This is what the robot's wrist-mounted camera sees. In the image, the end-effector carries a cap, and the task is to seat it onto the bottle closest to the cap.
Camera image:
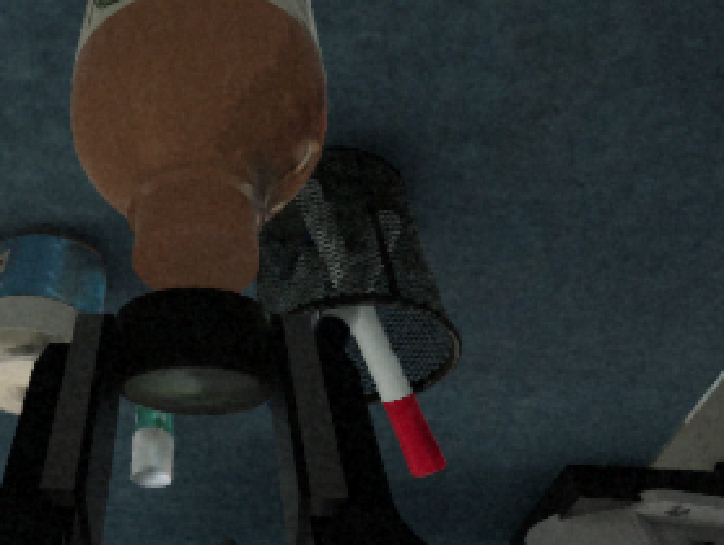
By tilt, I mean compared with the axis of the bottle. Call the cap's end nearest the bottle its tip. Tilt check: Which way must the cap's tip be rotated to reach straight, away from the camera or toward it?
The tip must be rotated 9° away from the camera.
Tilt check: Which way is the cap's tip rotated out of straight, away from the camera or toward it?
The tip is rotated 9° toward the camera.
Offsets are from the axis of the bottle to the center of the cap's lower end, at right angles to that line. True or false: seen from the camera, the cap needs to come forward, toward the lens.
True
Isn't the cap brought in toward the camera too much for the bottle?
No
